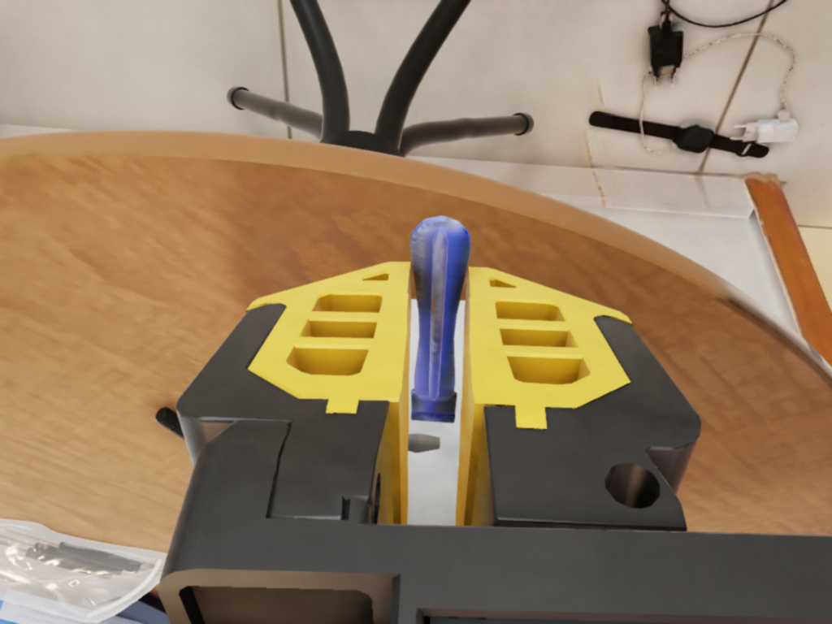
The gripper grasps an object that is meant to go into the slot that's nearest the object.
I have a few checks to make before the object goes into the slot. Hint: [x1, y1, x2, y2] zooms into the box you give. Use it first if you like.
[290, 240, 510, 460]
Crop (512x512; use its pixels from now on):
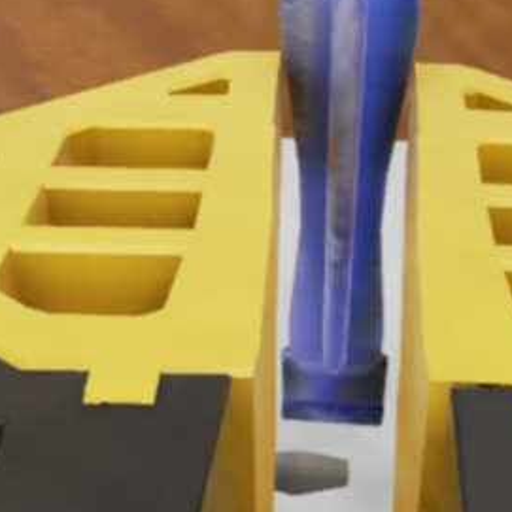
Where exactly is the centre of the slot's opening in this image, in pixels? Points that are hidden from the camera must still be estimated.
x=296, y=472
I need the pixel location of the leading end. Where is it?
x=332, y=411
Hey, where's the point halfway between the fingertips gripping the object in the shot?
x=343, y=126
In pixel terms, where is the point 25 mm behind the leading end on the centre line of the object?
x=337, y=308
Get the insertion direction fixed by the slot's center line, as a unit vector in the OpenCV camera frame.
[0.01, 0.66, 0.76]
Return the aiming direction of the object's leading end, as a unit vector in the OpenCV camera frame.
[0.00, 0.53, 0.85]
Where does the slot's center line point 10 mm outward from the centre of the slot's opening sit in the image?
x=295, y=427
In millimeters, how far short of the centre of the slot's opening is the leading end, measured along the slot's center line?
18 mm
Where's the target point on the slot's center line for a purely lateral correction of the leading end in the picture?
x=294, y=391
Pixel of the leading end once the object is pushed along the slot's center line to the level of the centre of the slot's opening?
x=331, y=493
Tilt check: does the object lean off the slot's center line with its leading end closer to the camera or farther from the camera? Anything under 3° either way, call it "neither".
farther
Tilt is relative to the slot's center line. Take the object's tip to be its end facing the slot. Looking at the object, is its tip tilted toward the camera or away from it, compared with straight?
away
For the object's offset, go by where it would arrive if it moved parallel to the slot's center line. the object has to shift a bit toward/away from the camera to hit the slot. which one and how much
away, 3 mm
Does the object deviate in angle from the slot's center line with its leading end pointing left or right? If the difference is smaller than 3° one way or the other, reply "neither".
neither
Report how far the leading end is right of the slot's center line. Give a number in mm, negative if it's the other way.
4
